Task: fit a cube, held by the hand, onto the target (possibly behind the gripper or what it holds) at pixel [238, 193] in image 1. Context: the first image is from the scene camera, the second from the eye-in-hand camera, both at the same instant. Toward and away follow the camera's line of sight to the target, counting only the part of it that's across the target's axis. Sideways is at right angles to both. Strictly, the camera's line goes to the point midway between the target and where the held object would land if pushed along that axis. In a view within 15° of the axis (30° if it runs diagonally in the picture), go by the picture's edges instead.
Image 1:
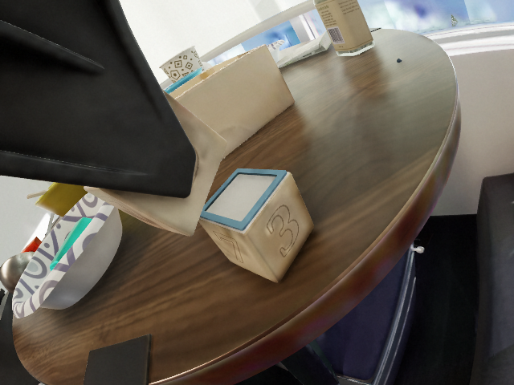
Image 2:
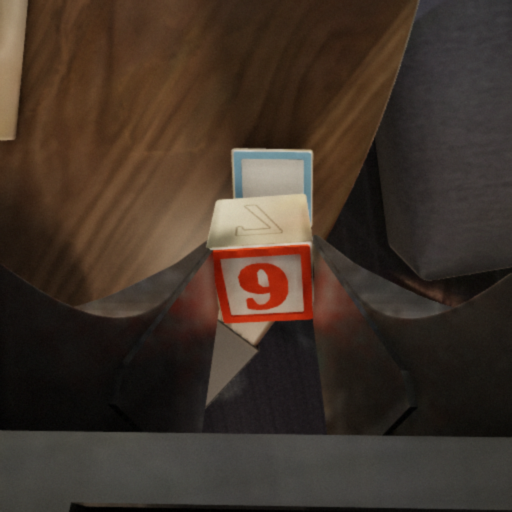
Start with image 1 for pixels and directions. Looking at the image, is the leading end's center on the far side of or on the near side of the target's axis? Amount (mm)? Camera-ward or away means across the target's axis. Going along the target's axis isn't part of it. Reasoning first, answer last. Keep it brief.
Leading end at [186, 188], target at [238, 193]
Gap along the axis ≈ 14.7 mm
Pushed straight on, it lands at [211, 218]
Its miss has a component of 3.4 px to the near side
Scale that way ≈ 1.39 px/mm
Offset = 3.4 / 1.39 = 2.4 mm
Final answer: 2.4 mm to the near side

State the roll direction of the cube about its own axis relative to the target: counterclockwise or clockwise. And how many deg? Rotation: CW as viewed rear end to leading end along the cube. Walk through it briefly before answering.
Across its leading end, its midline runs from [169, 231] to [203, 148]
Matched to the target, that would run from [167, 230] to [205, 147]
So it's rolled about 5° counterclockwise
Final answer: 5 degrees counterclockwise

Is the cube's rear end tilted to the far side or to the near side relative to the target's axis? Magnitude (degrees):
8 degrees to the near side

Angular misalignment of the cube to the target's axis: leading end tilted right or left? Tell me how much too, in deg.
20 degrees right
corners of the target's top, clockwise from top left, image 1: [237, 168], [289, 169], [241, 229], [194, 215]
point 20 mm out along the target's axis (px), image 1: [208, 149]
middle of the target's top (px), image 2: [272, 189]
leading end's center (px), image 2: [264, 233]
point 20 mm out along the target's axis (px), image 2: [273, 198]
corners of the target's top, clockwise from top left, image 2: [233, 151], [313, 150], [310, 226], [234, 226]
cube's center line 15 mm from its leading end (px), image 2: [264, 260]
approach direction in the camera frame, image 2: [0.02, -0.28, 0.96]
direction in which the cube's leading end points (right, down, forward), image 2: [0.03, -0.61, 0.79]
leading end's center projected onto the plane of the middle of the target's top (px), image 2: [264, 224]

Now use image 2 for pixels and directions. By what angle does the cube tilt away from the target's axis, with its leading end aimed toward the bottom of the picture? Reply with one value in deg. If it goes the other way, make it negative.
-21

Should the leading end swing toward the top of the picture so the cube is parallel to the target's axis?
no

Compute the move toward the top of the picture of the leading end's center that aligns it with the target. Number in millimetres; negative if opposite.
13.1

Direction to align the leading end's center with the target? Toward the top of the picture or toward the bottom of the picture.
up
